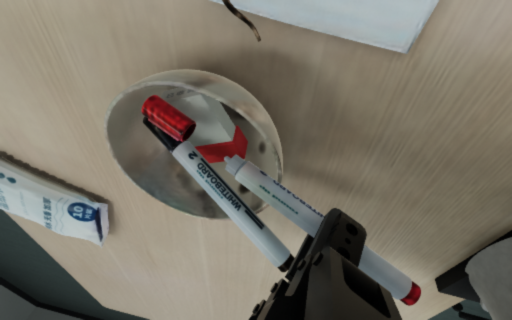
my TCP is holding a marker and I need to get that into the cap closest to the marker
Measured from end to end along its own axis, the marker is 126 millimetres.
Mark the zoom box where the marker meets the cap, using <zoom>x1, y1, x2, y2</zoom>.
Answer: <zoom>140, 80, 300, 240</zoom>
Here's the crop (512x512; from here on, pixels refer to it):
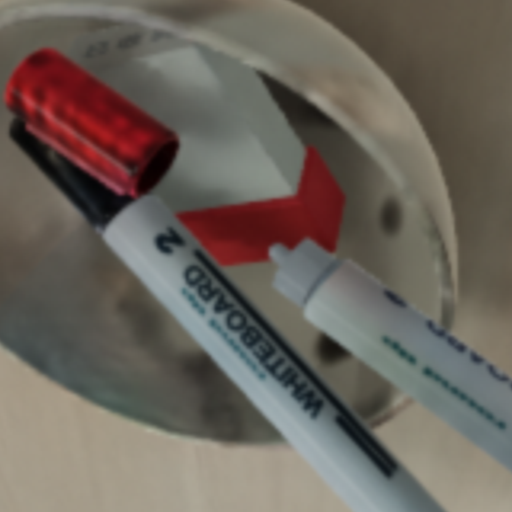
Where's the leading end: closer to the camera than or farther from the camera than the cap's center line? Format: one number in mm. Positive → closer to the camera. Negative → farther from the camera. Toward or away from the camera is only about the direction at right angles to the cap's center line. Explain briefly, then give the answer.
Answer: Leading end at (270, 247), cap at (157, 167)
Gap along the axis ≈ 26.7 mm
Pushed straight in, it lands at (156, 167)
Its miss has a component of 1.0 px closer to the camera
Scale that way ≈ 1.65 px/mm
Offset = 1.0 / 1.65 = 0.6 mm
Final answer: 0.6
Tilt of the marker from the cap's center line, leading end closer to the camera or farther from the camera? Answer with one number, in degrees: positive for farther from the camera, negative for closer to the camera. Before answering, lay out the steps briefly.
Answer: If it were straight, the marker would be seen about 82° from end-on
It's seen about 74° from end-on
Its rear end leans 82 - 74 = 8° closer to the camera, so its leading end points farther from the camera
Final answer: 8
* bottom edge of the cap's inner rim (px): (138, 194)
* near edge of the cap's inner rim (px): (148, 160)
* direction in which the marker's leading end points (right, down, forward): [-0.80, -0.58, 0.17]
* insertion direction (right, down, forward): [-0.82, -0.57, 0.04]
